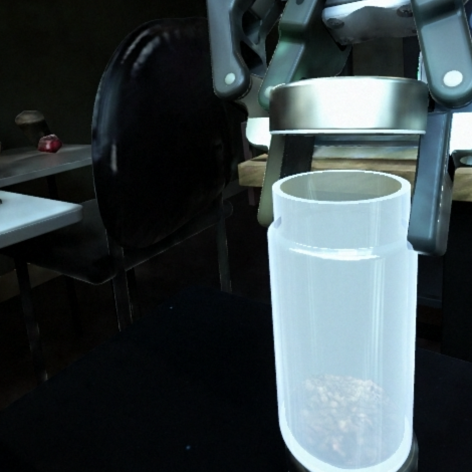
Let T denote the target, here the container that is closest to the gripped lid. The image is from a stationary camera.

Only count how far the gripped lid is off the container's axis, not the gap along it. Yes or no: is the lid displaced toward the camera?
No

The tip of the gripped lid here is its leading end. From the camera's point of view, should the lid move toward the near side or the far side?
Toward the near side.

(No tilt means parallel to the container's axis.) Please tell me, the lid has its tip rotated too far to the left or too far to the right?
Too far to the left.

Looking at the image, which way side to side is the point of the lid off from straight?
Left

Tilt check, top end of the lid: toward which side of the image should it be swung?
Left

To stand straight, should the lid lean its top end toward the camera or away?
toward

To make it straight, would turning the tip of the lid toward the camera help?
No

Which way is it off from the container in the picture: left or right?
Right

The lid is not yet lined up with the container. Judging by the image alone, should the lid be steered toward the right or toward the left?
Toward the left
